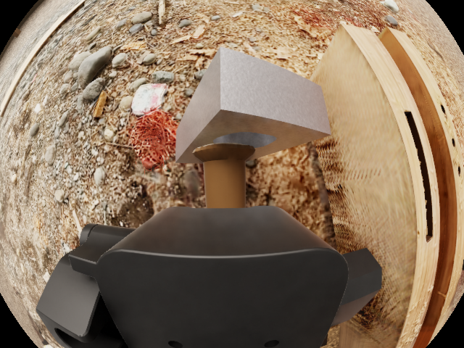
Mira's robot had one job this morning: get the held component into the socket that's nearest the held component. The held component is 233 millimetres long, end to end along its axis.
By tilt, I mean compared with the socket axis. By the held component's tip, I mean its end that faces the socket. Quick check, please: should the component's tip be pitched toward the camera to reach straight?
No
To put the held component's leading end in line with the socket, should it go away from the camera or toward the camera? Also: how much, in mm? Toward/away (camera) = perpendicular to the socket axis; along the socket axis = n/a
Hard to tell from this view: somewhere between 4.0 mm toward and 10.0 mm away. I'd look again from closer, or from another side.
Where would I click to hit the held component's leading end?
(223, 145)
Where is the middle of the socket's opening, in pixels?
(244, 141)
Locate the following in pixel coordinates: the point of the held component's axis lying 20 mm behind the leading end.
(224, 168)
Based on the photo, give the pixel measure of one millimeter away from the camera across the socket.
0.3
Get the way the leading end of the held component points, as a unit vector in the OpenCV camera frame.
[-0.04, -1.00, 0.04]
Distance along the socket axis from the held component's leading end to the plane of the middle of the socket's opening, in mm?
2.7 mm
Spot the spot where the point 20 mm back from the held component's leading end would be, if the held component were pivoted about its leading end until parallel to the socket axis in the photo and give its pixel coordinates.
(224, 168)
